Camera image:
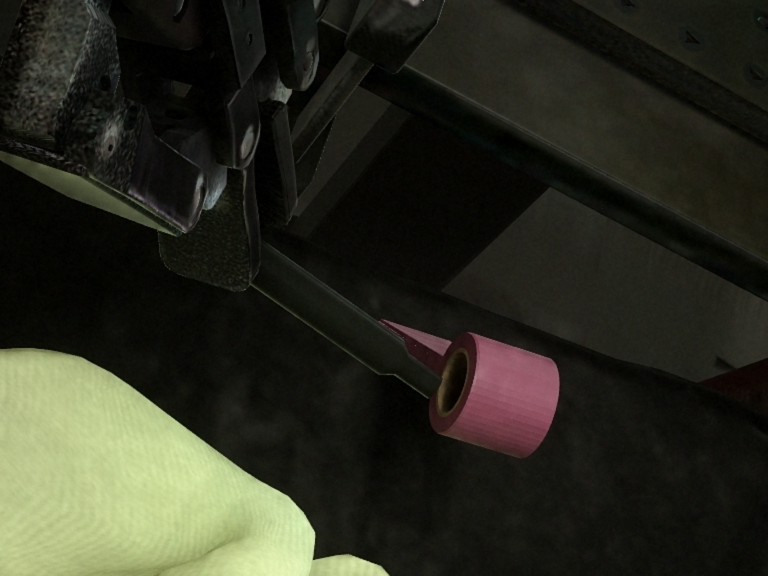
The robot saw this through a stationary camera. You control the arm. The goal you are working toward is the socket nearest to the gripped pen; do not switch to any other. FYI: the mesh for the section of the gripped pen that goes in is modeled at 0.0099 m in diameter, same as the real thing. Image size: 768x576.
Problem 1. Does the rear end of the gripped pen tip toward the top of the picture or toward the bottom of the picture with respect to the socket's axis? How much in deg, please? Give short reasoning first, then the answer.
Leading end at [435, 387]
30 mm back along its center line: [332, 315]
If it were straight, that would be at [318, 351]
The difference has a component of 38.7 px toward the top of the picture
At about 4.32 px/mm, that's 38.7 / 4.32 = 9.0 mm
Its rear end leans asin(9.0 / 30) = 17° that way, so its leading end points toward the bottom of the picture
Answer: 17° up

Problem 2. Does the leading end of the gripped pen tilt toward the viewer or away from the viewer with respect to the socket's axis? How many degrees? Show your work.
If it were straight, the gripped pen would be seen about 69° from end-on
It's seen about 76° from end-on
Its rear end leans 76 - 69 = 7° away from the viewer, so its leading end points toward the viewer
Answer: 7° toward

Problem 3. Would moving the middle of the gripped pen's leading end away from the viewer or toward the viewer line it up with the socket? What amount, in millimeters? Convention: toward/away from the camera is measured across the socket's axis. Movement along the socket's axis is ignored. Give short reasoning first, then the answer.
Leading end at [435, 387], socket at [452, 382]
Gap along the axis ≈ 2.5 mm
Pushed straight in, it lands at [444, 390]
Its miss has a component of 5.0 px away from the viewer
Scale that way ≈ 1.56 px/mm
Offset = 5.0 / 1.56 = 3.2 mm
Answer: 3.2 mm toward
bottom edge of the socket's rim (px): [442, 412]
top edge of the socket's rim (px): [461, 351]
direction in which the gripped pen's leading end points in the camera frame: [0.80, 0.57, 0.19]
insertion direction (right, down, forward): [0.90, 0.30, 0.31]
